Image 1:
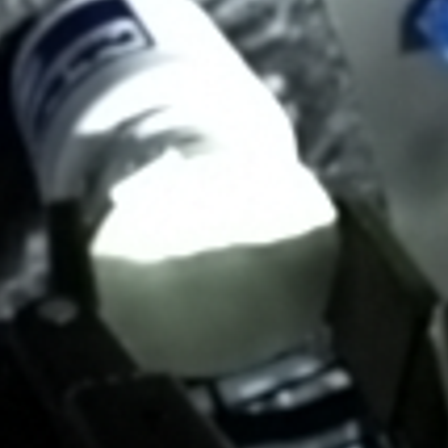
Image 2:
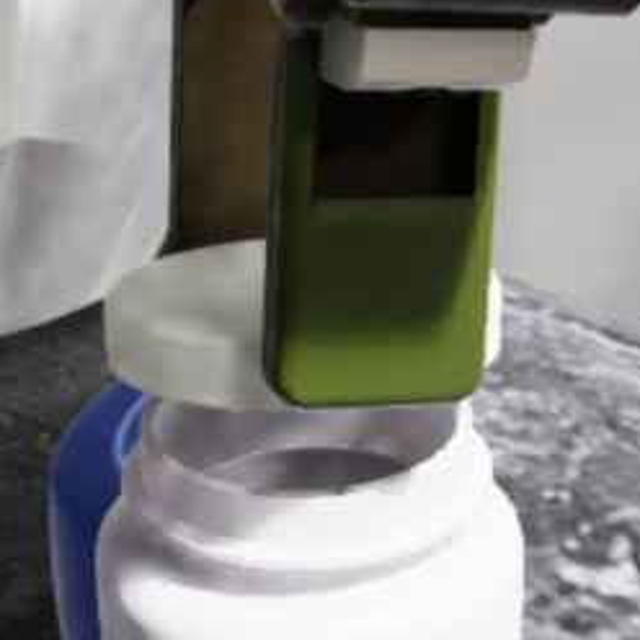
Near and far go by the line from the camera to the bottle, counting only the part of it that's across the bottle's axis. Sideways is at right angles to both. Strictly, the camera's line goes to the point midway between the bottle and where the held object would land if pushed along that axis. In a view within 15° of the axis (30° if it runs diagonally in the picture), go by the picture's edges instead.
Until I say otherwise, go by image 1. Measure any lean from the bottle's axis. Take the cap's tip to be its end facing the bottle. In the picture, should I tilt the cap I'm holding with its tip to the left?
Yes
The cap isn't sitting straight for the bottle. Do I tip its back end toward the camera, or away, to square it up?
Away
